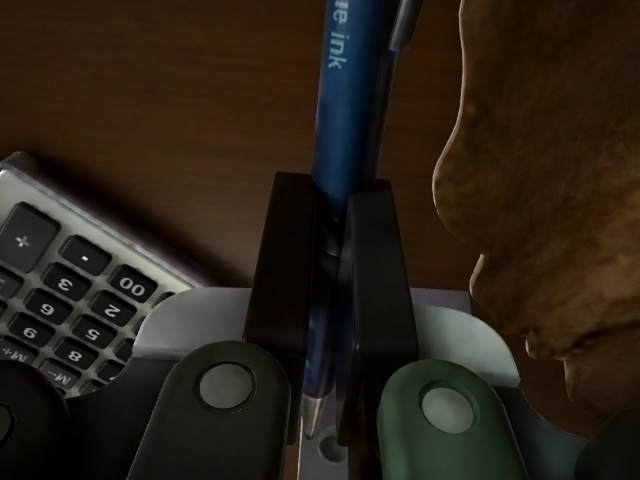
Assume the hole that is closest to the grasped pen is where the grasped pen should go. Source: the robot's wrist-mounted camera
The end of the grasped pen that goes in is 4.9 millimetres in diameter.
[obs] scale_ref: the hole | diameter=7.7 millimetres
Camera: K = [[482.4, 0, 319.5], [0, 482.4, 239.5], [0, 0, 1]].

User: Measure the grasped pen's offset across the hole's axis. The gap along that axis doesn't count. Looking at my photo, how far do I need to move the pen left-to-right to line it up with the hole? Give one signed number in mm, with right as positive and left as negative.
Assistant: +6.3 mm
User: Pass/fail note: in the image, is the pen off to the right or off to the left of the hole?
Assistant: Off to the left
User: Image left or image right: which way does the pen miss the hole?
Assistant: Image left
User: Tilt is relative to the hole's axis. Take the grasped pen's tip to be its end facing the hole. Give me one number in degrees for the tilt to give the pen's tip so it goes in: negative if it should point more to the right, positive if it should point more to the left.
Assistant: -4°
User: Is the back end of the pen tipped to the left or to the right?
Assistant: right
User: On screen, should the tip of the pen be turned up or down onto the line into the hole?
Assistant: up
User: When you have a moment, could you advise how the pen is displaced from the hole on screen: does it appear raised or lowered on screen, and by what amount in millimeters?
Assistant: Raised, 0.9 mm
